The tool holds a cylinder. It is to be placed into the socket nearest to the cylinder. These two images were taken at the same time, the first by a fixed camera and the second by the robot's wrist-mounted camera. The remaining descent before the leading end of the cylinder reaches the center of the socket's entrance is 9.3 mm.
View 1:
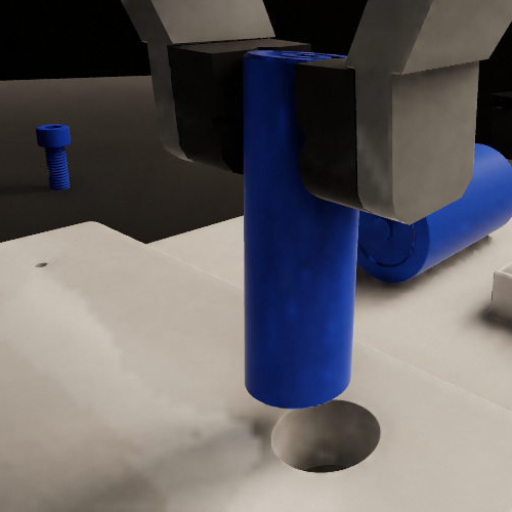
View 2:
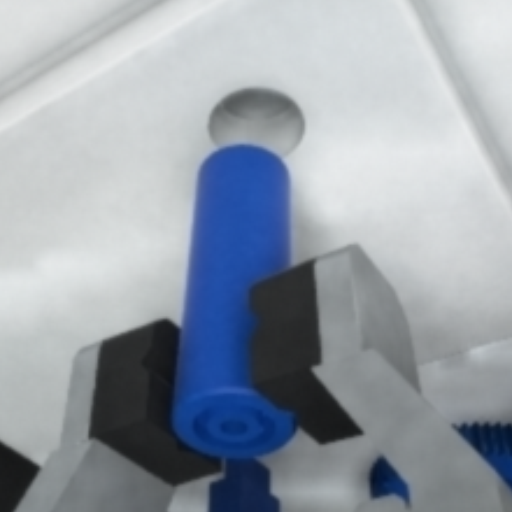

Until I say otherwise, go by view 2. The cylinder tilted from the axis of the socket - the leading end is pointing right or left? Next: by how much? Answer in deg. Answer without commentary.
Right, 1°
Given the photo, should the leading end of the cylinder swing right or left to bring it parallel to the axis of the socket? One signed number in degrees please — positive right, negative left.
-1
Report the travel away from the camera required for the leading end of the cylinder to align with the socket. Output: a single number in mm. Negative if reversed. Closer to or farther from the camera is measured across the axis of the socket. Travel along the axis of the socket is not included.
-4.0
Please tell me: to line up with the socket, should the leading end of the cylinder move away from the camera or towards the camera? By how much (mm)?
Towards, 4.0 mm
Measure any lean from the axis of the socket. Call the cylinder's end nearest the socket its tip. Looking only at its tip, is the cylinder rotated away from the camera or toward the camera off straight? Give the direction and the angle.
Away from the camera, 2°
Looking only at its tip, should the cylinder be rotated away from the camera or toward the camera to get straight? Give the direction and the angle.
Toward the camera, 2°
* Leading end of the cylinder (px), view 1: (298, 378)
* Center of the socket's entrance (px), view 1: (326, 432)
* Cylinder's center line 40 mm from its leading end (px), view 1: (304, 123)
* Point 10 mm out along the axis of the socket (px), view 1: (327, 377)
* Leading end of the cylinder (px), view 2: (243, 180)
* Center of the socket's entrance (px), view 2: (256, 128)
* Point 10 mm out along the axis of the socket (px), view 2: (256, 165)
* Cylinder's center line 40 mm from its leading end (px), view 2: (236, 369)
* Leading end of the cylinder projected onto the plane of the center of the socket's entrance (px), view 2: (244, 146)
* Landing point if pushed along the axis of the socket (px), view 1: (299, 429)
